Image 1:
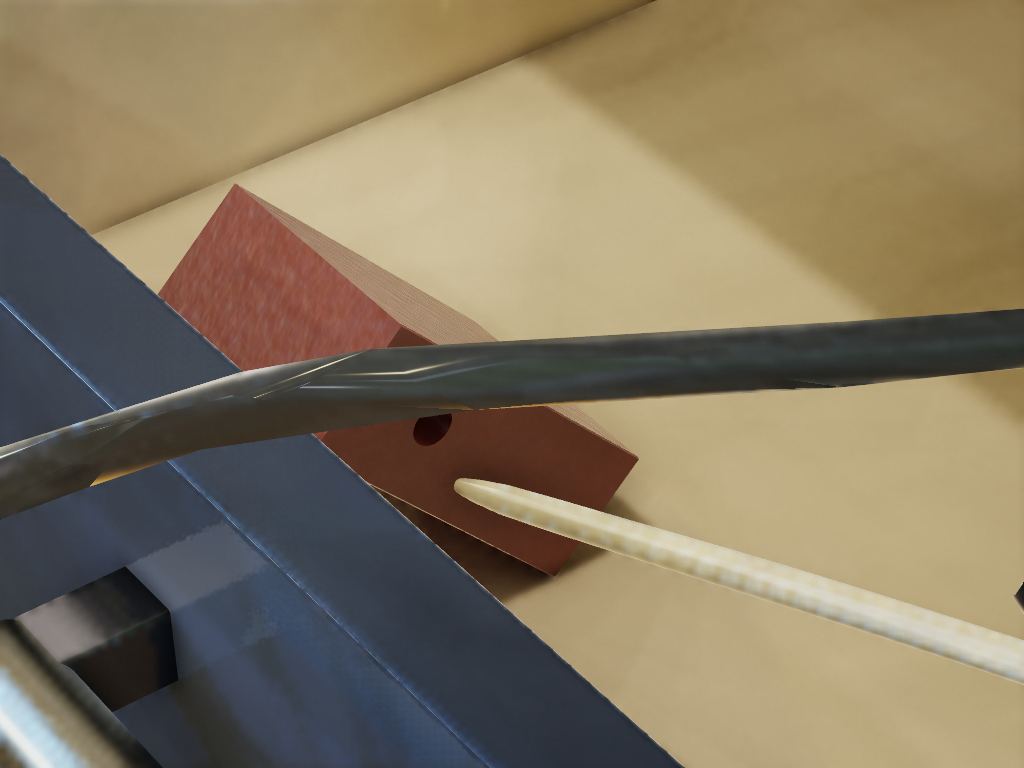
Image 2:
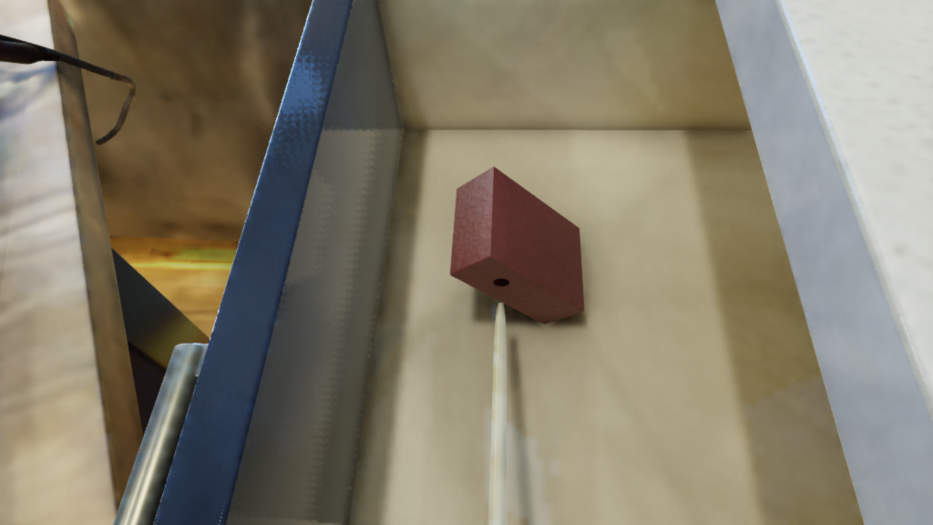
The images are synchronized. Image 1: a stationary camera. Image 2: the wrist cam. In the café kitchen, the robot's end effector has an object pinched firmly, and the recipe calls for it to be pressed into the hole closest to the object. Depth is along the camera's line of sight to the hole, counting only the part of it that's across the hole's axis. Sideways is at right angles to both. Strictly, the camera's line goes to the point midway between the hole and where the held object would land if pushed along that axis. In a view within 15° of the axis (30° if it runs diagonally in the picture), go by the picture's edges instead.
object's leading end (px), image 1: (458, 485)
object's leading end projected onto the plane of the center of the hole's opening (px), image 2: (501, 290)
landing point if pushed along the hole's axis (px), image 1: (435, 464)
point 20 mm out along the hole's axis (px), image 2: (500, 319)
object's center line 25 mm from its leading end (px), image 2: (500, 339)
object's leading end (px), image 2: (500, 303)
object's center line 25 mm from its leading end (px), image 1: (535, 509)

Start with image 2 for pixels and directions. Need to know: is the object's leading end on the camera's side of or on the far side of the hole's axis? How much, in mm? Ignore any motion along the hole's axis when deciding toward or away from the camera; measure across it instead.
9 mm to the far side

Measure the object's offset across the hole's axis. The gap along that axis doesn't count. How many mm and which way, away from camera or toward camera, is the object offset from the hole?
9 mm away from the camera.
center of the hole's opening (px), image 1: (432, 425)
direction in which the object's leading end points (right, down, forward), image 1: [-0.52, -0.14, 0.84]

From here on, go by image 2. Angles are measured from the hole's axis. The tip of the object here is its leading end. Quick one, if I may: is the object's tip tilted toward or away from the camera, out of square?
Away
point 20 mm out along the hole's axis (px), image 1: (499, 484)
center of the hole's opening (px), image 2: (501, 282)

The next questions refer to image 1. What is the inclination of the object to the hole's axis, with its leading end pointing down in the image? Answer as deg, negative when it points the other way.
13
